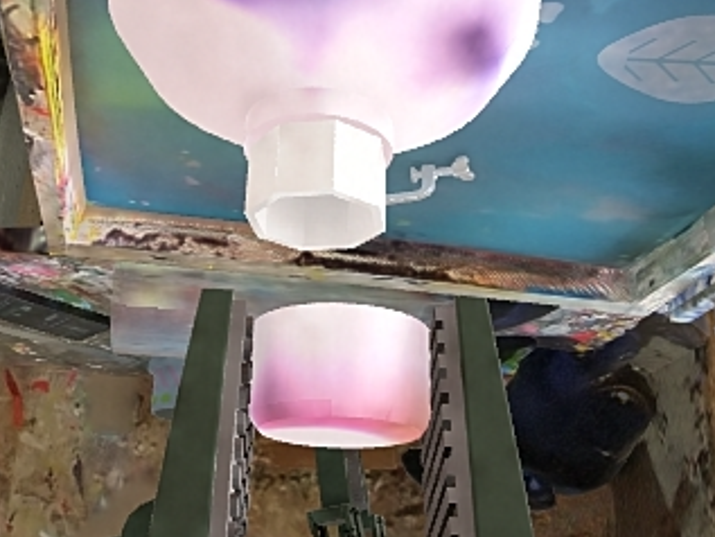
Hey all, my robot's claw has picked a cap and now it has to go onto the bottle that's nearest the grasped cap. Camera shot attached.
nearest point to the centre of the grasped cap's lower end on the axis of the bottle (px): (312, 322)
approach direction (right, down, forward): [-0.02, -0.95, 0.32]
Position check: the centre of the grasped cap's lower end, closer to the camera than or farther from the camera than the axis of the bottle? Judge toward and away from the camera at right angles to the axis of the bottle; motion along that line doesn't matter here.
farther
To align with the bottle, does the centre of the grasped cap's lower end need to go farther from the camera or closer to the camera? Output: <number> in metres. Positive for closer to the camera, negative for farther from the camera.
0.0044
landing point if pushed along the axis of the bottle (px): (343, 235)
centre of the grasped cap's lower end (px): (341, 332)
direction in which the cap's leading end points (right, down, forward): [-0.01, -0.95, 0.32]
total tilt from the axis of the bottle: 1 degree
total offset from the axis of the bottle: 0.0063 m
